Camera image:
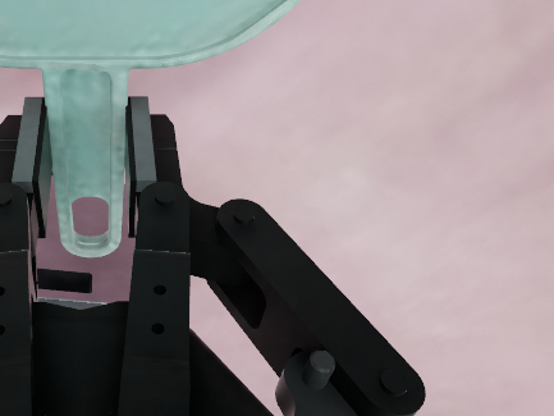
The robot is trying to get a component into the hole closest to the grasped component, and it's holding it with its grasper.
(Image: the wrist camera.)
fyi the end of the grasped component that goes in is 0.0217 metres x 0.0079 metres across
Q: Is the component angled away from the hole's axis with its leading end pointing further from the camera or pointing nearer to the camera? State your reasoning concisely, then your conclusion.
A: If it were straight, the component would be seen about 50° from end-on
It's seen about 41° from end-on
Its rear end leans 50 - 41 = 9° nearer to the camera, so its leading end points further from the camera
Final answer: further
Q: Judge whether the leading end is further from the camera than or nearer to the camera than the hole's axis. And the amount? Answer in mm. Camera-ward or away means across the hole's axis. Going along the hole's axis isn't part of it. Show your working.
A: Leading end at (91, 250), hole at (60, 280)
Gap along the axis ≈ 27.1 mm
Pushed straight in, it lands at (82, 303)
Its miss has a component of 19.4 px nearer to the camera
Scale that way ≈ 1.77 px/mm
Offset = 19.4 / 1.77 = 11.0 mm
Final answer: nearer, 11.0 mm
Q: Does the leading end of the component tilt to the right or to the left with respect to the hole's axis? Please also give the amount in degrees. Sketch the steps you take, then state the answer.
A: Leading end at (91, 250)
50 mm back along its center line: (88, 144)
If it were straight, that would be at (111, 131)
The difference has a component of 21.4 px to the left
At about 3.22 px/mm, that's 21.4 / 3.22 = 6.6 mm
Its rear end leans asin(6.6 / 50) = 8° that way, so its leading end points to the right
Final answer: right, 8°
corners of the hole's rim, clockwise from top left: (30, 267), (92, 273), (92, 293), (27, 287)
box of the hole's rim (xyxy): [27, 267, 92, 293]
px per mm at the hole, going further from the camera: 1.7
